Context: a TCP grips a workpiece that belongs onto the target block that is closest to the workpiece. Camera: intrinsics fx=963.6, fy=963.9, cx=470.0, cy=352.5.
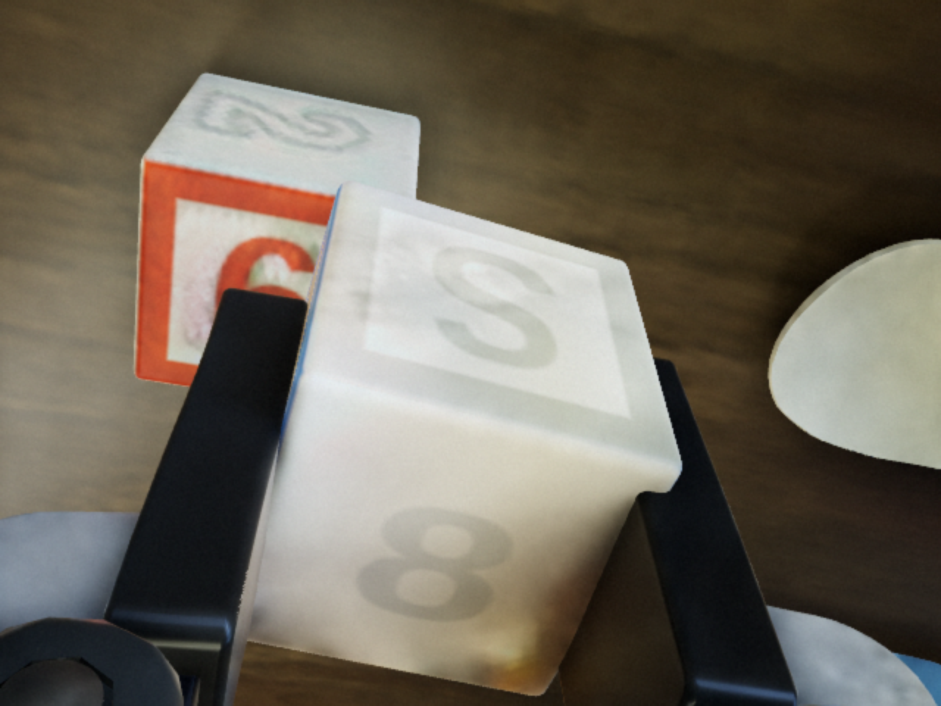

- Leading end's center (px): [442, 338]
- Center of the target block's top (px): [266, 299]
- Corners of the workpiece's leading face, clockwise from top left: [342, 172], [630, 259], [523, 472], [273, 410]
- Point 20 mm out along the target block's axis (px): [237, 403]
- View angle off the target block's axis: 32°
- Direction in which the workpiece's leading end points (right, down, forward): [-0.02, -0.57, 0.82]
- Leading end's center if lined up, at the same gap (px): [246, 370]
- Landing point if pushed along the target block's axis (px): [441, 270]
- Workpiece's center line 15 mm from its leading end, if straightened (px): [444, 430]

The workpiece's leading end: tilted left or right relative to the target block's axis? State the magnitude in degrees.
0°

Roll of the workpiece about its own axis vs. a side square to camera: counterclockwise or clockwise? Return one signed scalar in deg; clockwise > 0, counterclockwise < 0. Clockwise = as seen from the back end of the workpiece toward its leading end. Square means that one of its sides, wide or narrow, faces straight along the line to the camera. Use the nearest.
18

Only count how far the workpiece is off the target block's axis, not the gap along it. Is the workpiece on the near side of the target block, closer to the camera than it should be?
Yes

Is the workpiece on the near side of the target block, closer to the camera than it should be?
Yes

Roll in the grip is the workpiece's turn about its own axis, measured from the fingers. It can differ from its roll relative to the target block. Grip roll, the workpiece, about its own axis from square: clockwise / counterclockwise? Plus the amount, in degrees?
6° clockwise

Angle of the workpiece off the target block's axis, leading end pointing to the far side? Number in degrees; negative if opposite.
-1

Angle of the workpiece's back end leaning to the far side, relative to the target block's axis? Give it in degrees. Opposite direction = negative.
1

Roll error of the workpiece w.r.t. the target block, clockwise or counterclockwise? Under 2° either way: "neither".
Clockwise

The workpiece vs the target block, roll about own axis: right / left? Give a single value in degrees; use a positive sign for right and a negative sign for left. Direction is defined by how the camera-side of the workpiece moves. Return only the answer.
6
